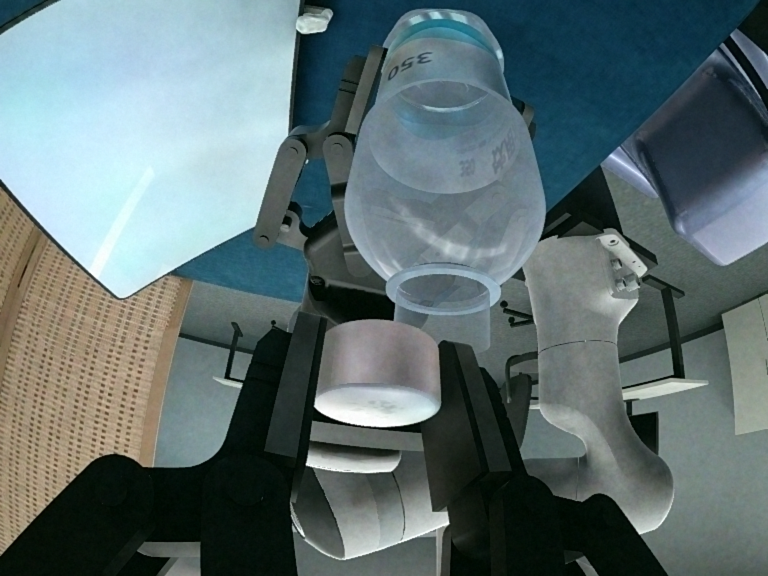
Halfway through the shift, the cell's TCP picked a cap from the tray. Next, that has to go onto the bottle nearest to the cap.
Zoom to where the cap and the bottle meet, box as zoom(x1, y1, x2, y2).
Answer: zoom(210, 230, 550, 570)
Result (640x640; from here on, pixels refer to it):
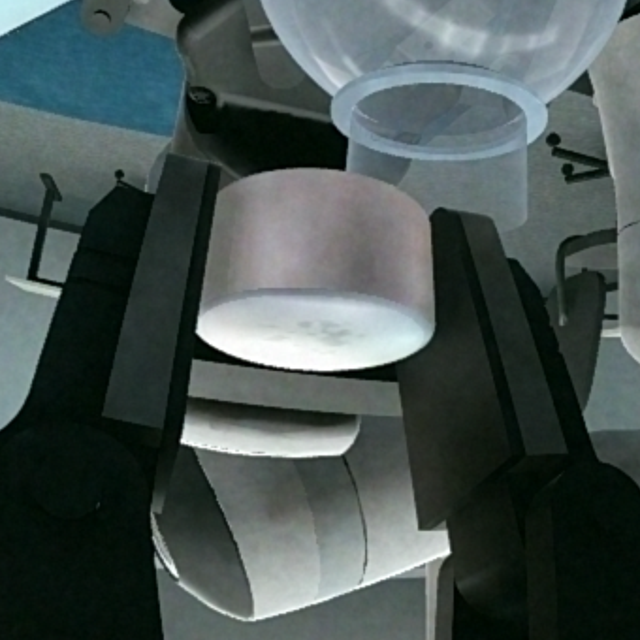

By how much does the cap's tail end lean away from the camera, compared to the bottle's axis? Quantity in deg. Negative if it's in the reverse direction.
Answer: -16

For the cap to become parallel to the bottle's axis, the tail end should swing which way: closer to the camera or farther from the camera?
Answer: farther

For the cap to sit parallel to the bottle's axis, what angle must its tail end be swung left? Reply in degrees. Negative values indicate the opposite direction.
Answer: +5
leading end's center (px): x=316, y=231
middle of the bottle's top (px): x=438, y=123
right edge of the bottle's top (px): x=544, y=131
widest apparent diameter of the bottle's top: 217 px
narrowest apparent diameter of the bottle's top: 89 px
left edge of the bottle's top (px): x=329, y=115
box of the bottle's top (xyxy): [331, 72, 547, 161]
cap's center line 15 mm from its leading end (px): x=310, y=338
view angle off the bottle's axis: 67 deg
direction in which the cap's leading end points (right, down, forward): [0.04, -0.77, 0.64]
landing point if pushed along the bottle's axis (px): x=329, y=113
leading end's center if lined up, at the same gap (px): x=432, y=242
